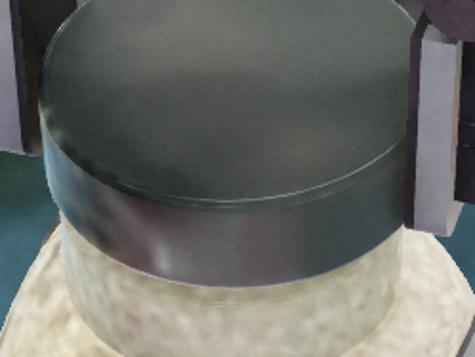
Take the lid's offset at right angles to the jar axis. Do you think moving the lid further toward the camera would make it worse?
No
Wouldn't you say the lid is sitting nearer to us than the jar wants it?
No
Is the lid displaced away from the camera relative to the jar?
Yes
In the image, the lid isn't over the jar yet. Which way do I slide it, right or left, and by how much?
Left, 1 mm
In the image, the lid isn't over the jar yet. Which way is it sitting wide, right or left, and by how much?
Right, 1 mm
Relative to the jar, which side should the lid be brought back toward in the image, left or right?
Left
